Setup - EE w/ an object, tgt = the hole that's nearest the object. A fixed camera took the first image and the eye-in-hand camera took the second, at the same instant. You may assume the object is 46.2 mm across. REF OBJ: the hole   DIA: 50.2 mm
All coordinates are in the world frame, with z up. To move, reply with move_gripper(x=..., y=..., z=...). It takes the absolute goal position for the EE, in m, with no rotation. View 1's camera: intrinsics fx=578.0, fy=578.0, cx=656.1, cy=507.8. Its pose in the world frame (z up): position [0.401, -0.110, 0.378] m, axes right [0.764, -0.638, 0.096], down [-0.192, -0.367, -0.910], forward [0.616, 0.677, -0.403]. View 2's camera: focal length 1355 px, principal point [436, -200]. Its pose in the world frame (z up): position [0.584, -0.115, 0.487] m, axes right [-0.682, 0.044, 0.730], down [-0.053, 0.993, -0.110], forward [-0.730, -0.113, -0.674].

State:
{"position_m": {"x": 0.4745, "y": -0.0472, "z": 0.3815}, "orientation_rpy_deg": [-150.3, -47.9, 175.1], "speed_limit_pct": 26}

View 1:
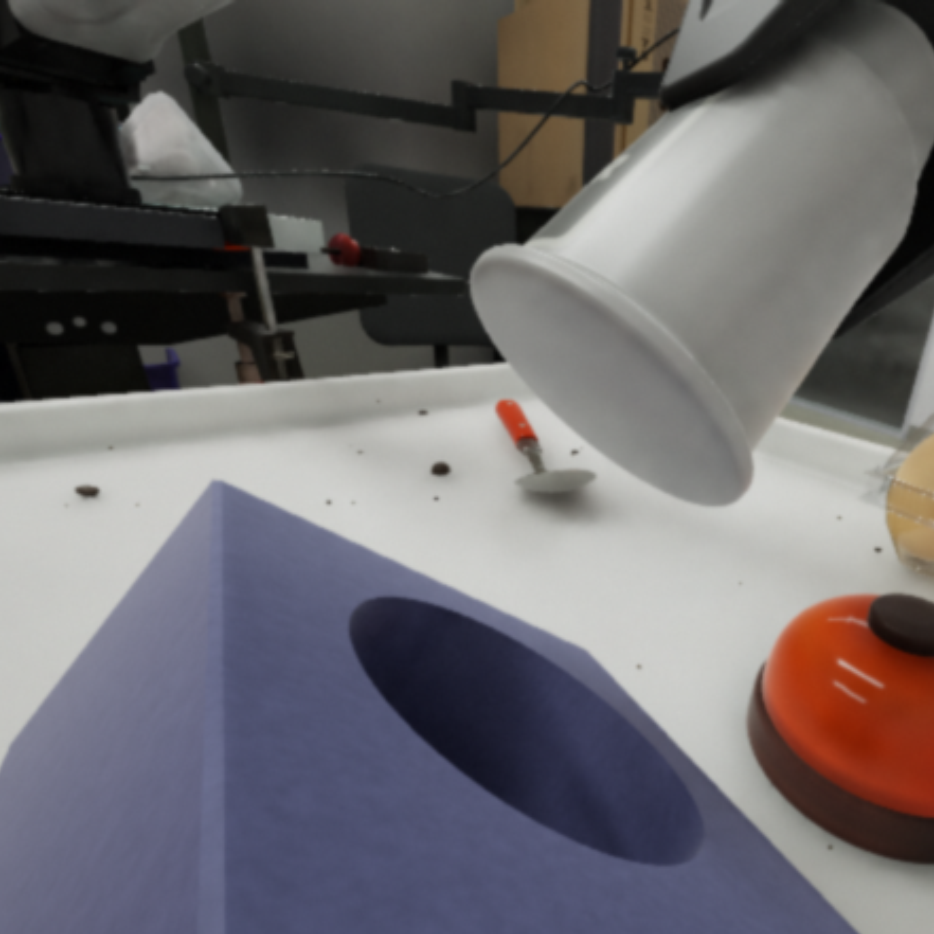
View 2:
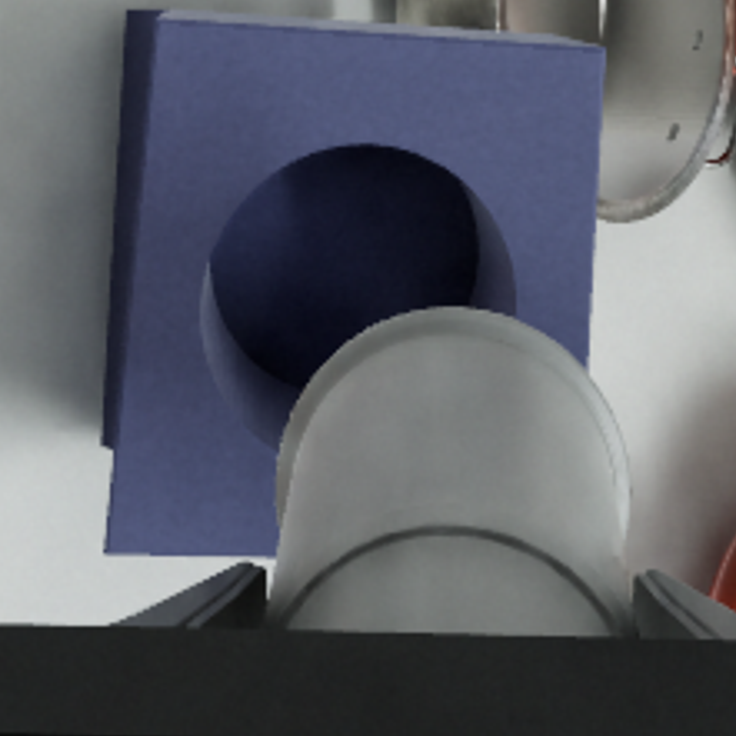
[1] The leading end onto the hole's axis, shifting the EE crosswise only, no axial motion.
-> move_gripper(x=0.4814, y=-0.0613, z=0.3758)
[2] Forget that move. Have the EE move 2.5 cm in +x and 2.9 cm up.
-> move_gripper(x=0.4995, y=-0.0472, z=0.4105)
